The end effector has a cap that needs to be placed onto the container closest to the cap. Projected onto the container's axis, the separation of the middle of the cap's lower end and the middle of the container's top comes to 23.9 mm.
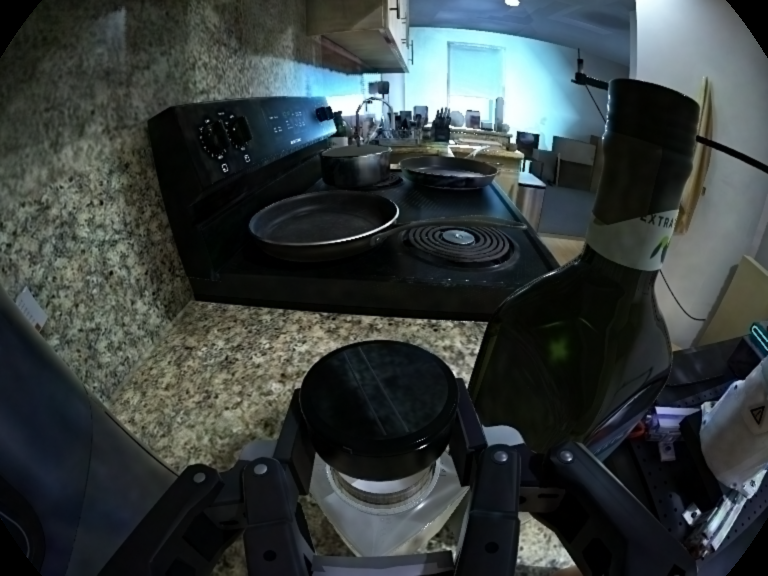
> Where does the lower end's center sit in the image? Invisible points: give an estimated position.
[380, 420]

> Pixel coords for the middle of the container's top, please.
[382, 446]

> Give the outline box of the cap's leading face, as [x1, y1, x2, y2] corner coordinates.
[309, 373, 452, 482]

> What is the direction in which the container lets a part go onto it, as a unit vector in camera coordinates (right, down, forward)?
[0.02, 0.83, 0.56]

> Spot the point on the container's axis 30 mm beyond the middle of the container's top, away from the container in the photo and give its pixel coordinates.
[380, 409]

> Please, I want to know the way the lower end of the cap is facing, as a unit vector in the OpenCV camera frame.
[0.02, 0.90, 0.44]

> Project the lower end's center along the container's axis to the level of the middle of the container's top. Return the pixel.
[381, 447]

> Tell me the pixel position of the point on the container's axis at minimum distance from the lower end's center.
[380, 418]

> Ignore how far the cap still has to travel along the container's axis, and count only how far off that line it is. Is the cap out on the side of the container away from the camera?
No

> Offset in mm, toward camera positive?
1 mm

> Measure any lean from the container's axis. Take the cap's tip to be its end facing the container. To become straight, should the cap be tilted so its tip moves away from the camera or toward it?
It should be tilted so its tip moves away from the camera.

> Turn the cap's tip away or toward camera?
away
